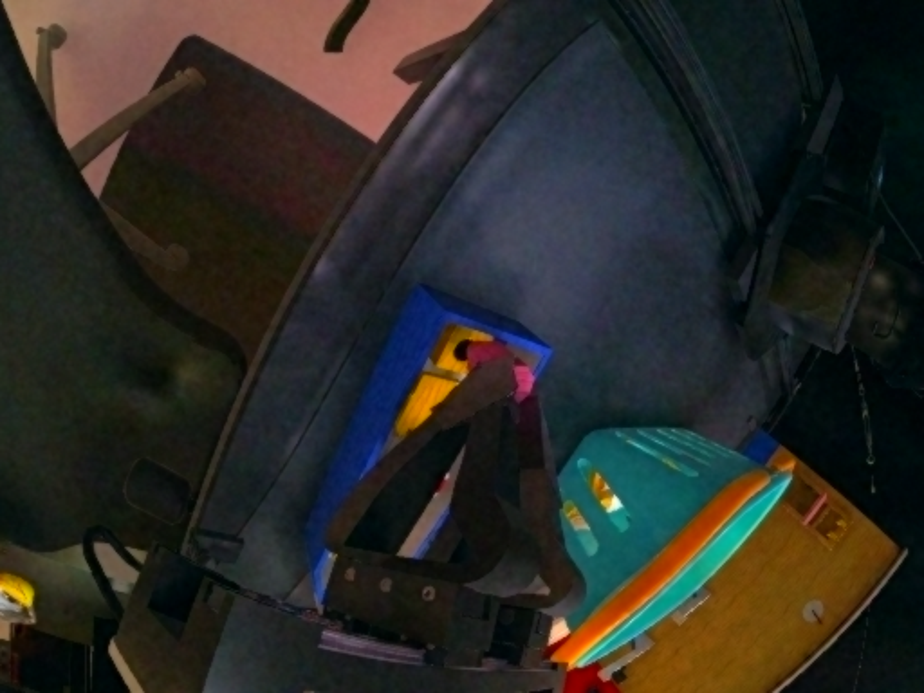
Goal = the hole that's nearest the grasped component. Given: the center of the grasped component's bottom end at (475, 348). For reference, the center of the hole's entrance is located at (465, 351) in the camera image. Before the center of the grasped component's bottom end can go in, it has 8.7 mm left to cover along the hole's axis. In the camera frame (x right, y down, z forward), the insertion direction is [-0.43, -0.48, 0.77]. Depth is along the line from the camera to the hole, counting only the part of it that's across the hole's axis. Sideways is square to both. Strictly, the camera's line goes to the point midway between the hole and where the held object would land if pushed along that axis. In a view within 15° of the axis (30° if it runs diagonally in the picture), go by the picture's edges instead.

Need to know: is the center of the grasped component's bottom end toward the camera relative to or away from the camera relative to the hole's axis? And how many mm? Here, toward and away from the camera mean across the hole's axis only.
Toward, 5.1 mm

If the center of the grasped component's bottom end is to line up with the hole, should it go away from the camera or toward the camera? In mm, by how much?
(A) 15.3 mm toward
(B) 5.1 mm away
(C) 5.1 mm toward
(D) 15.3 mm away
B

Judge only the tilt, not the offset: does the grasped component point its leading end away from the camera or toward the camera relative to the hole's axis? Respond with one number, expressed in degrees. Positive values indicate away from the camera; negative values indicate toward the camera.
5.2

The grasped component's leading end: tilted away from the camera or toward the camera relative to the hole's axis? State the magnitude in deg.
Away, 5.2°

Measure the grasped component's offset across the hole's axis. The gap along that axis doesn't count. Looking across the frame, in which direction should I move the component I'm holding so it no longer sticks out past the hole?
To the left.

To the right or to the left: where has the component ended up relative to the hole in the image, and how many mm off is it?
To the right, 3.7 mm
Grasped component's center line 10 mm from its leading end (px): (485, 359)
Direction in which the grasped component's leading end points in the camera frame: [-0.40, -0.41, 0.82]
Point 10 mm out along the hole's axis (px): (476, 362)
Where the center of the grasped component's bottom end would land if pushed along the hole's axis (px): (466, 339)
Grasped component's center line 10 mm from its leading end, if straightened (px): (486, 360)
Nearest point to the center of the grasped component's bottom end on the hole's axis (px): (474, 361)
